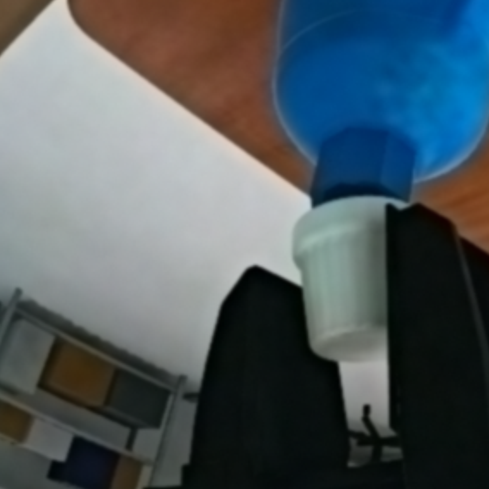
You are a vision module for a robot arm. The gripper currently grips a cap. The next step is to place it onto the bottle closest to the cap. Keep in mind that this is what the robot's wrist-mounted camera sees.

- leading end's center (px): (359, 229)
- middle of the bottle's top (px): (359, 209)
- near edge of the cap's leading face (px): (366, 193)
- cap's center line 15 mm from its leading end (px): (365, 301)
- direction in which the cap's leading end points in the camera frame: [-0.07, -0.78, 0.62]
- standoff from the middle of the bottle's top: 4 mm
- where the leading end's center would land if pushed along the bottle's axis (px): (362, 210)
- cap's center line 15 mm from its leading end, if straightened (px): (346, 298)
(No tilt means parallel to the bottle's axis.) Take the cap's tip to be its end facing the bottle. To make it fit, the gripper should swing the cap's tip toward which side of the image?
Right
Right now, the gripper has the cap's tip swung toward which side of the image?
Left
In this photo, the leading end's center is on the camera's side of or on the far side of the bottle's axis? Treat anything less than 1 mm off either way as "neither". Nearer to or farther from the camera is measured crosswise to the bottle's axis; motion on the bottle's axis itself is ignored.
neither
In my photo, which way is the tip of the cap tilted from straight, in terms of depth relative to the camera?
Toward the camera
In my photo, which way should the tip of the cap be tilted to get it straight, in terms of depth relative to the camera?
Away from the camera
